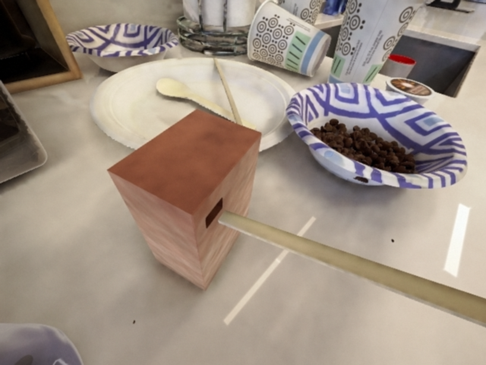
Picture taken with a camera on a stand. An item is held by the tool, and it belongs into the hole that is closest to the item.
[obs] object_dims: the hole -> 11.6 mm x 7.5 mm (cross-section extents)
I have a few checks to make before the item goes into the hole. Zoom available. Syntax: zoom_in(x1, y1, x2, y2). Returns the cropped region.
zoom_in(170, 170, 280, 280)
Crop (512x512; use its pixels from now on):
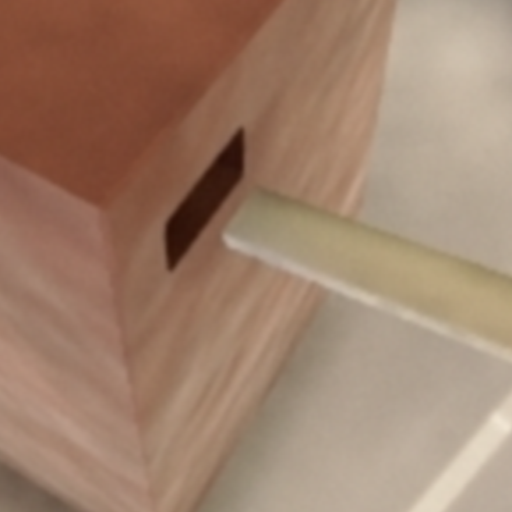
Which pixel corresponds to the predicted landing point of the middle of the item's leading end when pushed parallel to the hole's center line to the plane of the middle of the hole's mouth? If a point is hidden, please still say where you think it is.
(208, 199)
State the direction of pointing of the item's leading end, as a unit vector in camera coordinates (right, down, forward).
[-0.83, -0.16, 0.53]
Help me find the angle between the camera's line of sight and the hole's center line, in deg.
71 degrees
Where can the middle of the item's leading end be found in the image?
(241, 215)
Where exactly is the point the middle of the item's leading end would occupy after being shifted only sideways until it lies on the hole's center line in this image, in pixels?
(239, 215)
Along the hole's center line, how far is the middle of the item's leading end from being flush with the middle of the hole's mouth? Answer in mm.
3.2 mm
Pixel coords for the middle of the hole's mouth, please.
(206, 198)
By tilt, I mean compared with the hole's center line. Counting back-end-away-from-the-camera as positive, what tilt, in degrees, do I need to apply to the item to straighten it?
19 degrees
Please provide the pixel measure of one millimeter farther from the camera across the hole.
3.9
